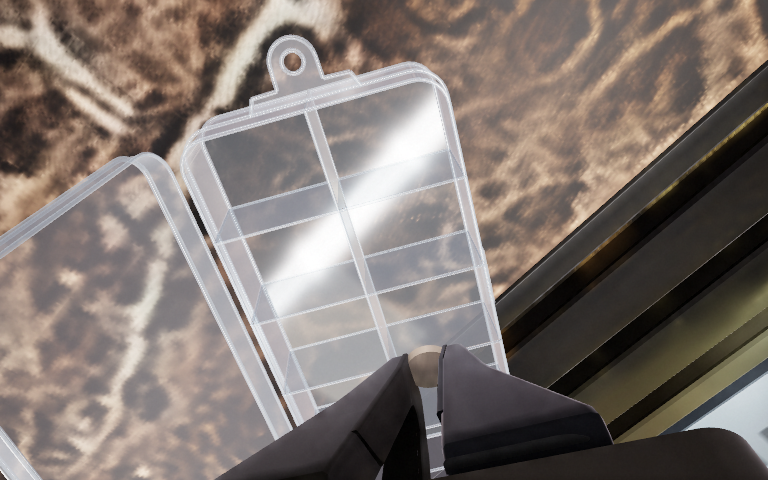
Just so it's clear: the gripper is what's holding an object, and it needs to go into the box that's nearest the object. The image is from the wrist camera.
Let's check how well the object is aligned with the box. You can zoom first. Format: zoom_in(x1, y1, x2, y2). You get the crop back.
zoom_in(300, 170, 610, 480)
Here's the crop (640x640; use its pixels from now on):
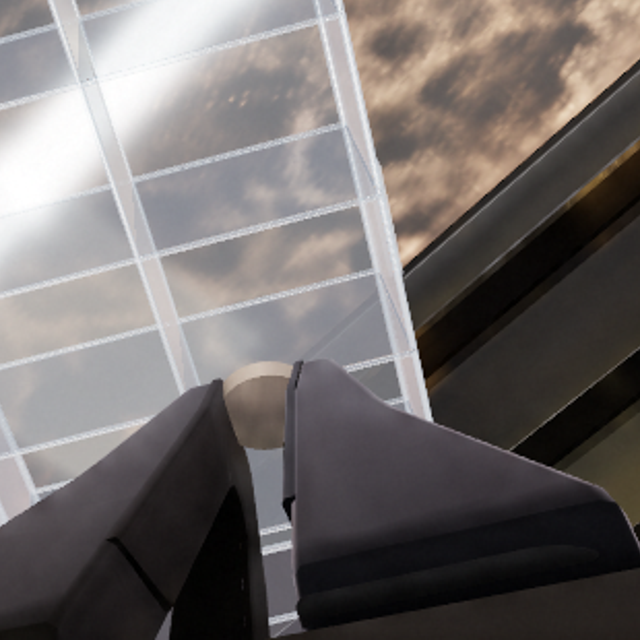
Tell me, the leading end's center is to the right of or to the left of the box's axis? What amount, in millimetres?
Left, 4.2 mm
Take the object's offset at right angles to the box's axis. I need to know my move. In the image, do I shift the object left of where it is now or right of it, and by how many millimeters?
Right of it, 4.2 mm
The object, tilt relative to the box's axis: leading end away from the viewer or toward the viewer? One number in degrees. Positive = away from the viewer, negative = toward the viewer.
-2
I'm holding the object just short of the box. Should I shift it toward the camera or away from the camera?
I should shift it toward the camera.
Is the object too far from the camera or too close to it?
Too far from the camera, by 4.8 mm.
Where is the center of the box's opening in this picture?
(279, 307)
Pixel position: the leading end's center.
(265, 392)
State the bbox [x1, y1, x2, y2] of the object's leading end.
[216, 354, 313, 429]
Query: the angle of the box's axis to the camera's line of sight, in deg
37 deg
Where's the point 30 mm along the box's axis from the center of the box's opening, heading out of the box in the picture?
(320, 472)
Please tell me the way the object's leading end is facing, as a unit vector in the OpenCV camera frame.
[-0.04, -0.52, 0.86]
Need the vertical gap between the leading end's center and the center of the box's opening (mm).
9.9 mm
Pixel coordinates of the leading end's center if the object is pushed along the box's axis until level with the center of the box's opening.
(254, 343)
